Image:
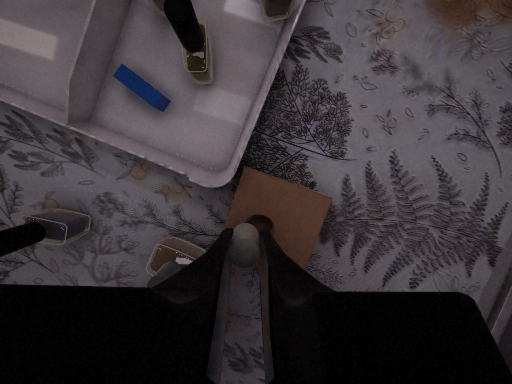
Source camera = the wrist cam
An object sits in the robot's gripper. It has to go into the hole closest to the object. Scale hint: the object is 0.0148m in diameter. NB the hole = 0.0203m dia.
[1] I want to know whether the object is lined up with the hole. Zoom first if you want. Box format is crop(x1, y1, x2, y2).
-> crop(220, 170, 320, 270)
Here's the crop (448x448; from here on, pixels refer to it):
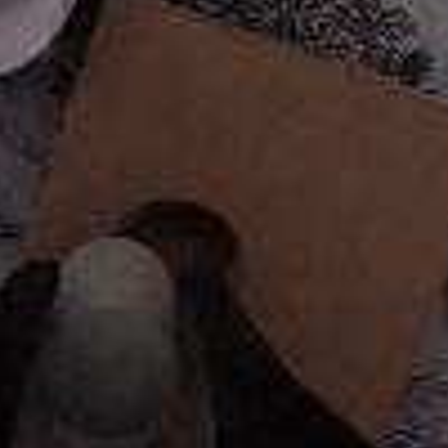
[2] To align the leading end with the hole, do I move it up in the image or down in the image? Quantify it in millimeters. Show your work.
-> Leading end at [113, 294], hole at [172, 269]
Gap along the axis ≈ 20.0 mm
Pushed straight in, it lands at [114, 255]
Its miss has a component of 15.4 px up in the image
Scale that way ≈ 6.9 px/mm
Offset = 15.4 / 6.9 = 2.2 mm
Final answer: 2.2 mm down
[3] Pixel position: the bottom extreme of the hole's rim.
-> [172, 339]
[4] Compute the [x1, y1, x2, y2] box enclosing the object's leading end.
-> [54, 237, 171, 351]
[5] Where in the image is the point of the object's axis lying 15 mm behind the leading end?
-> [111, 331]
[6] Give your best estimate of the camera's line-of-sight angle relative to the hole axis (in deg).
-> 15
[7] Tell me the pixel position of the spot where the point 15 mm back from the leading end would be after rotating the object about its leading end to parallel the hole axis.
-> [112, 331]
